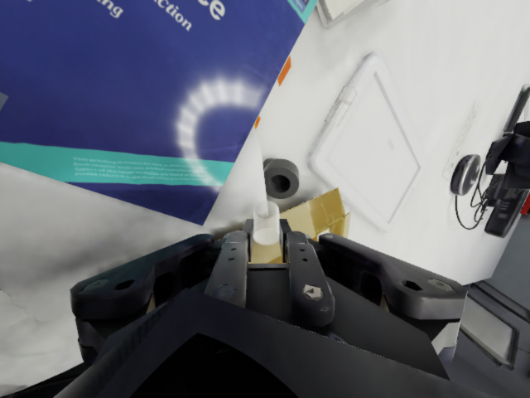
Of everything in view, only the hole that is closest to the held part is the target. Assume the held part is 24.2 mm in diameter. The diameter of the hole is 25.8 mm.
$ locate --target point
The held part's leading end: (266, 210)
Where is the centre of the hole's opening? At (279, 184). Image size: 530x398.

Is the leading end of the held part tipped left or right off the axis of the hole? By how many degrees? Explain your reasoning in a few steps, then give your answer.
Leading end at (266, 210)
30 mm back along its center line: (266, 235)
If it were straight, that would be at (260, 235)
The difference has a component of 5.9 px right
At about 1.22 px/mm, that's 5.9 / 1.22 = 4.8 mm
Its rear end leans asin(4.8 / 30) = 9° that way, so its leading end points left
=> Left, 9 deg
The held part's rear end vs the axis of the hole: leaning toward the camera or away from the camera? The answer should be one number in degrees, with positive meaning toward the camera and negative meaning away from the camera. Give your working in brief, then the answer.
If it were straight, the held part would be seen about 44° from end-on
It's seen about 42° from end-on
Its rear end leans 44 - 42 = 2° toward the camera, so its leading end points away from the camera
=> 2
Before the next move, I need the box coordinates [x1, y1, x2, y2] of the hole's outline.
[269, 175, 290, 192]
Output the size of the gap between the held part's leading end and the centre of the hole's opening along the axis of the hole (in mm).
52.8 mm
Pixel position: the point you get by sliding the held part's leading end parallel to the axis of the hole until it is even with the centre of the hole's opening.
(273, 180)
